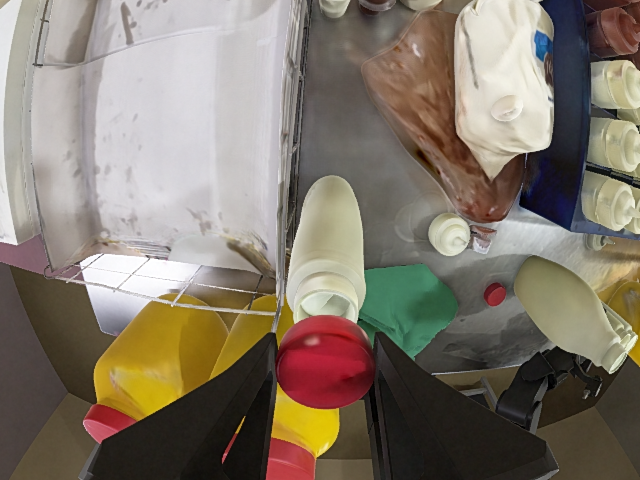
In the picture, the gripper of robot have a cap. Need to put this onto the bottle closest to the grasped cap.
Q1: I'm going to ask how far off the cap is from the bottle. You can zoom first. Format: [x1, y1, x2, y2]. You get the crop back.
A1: [220, 260, 400, 440]
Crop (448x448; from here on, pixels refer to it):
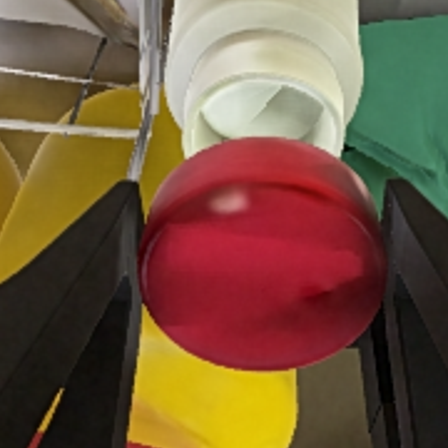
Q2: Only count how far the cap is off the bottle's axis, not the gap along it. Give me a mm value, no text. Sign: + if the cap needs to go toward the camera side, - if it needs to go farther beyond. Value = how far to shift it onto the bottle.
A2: -2.2
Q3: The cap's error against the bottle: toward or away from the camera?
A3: Toward
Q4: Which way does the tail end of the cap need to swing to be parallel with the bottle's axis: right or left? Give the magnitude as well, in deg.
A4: Right, 0.3 degrees
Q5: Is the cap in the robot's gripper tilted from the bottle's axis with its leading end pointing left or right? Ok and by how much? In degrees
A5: Right, 0.3 degrees
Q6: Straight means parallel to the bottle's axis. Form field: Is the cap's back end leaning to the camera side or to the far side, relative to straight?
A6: The back end leans 10.3° to the camera side.
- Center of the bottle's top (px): [263, 143]
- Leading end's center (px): [263, 238]
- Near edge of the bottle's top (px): [263, 72]
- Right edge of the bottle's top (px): [345, 142]
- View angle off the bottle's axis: 36.4 degrees
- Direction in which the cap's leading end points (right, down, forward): [0.03, -0.18, 0.98]
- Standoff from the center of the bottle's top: 29.9 mm
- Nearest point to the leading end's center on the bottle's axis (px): [262, 247]
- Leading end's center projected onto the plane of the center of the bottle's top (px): [263, 134]
